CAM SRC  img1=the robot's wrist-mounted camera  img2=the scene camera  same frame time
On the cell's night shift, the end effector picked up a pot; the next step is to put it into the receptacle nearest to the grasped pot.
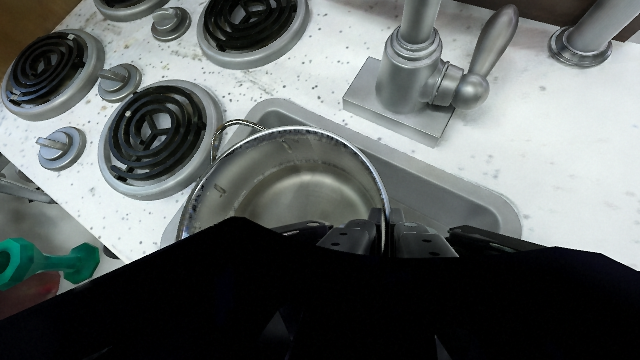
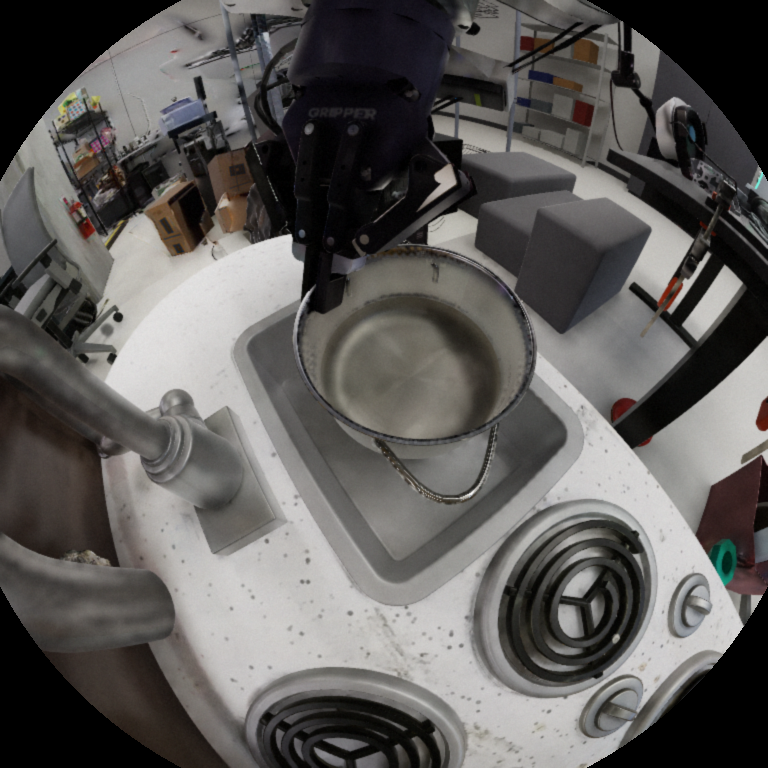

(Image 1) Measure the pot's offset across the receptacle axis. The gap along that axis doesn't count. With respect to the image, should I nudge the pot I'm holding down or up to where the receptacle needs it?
up

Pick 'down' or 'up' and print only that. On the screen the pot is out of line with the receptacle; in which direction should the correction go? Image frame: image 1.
up

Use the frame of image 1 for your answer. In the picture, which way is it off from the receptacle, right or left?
left

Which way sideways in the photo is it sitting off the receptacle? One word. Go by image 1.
left

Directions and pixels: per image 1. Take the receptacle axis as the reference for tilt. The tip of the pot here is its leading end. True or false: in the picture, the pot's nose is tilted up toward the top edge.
False

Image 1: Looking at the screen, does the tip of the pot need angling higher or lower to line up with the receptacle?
Higher

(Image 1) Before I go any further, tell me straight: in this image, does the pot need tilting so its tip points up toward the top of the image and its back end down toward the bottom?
Yes

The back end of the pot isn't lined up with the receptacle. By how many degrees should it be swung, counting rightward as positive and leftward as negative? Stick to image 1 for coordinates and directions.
+5°

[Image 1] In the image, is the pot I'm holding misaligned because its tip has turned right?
Yes

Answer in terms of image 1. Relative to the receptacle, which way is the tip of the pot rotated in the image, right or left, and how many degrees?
Right, 5 degrees
